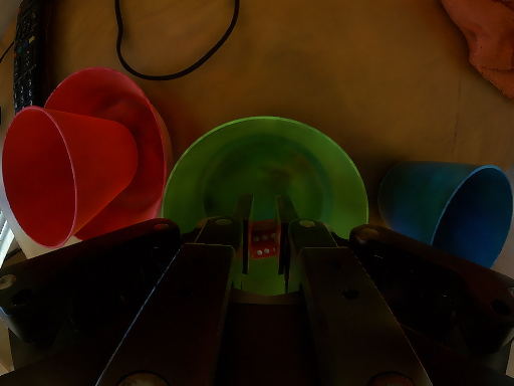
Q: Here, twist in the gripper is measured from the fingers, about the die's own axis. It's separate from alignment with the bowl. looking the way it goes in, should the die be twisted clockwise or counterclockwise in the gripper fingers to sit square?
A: clockwise
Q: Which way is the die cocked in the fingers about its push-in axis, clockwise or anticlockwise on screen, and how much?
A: anticlockwise, 12.8°
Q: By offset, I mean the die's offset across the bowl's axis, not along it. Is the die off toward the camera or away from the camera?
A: toward the camera
